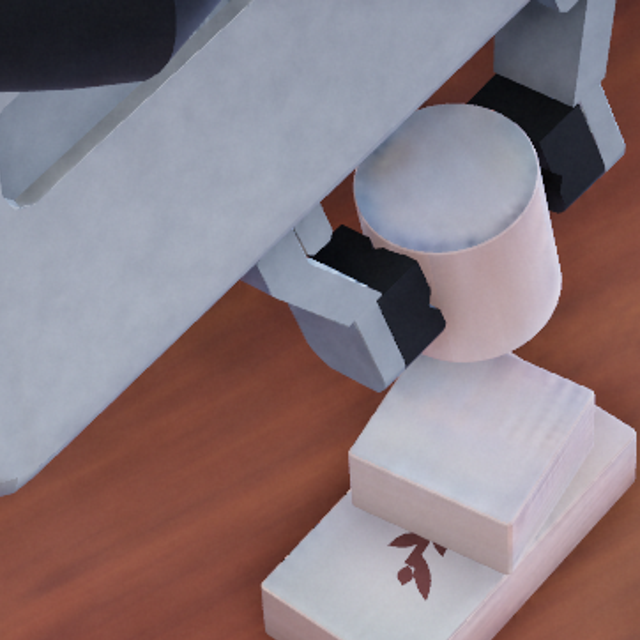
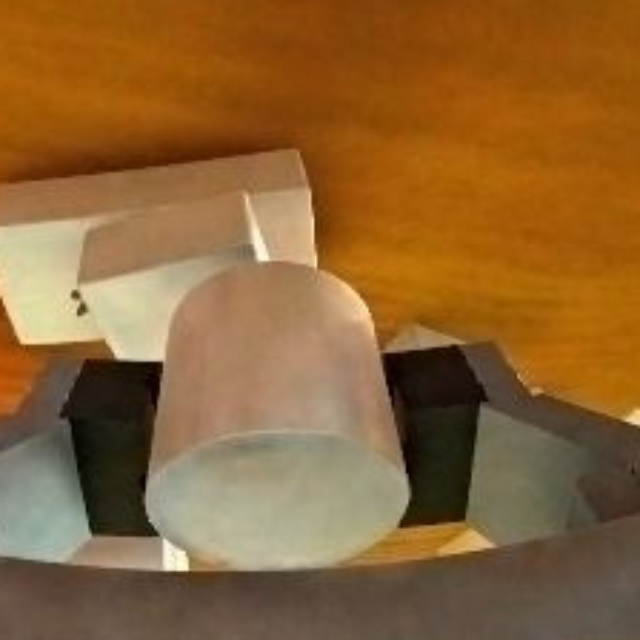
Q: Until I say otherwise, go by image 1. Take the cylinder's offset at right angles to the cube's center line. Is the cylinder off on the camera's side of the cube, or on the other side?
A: the other side

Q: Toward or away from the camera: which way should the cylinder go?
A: Toward the camera

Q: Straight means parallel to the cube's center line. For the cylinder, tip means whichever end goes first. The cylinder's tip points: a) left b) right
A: b

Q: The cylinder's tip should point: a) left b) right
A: a
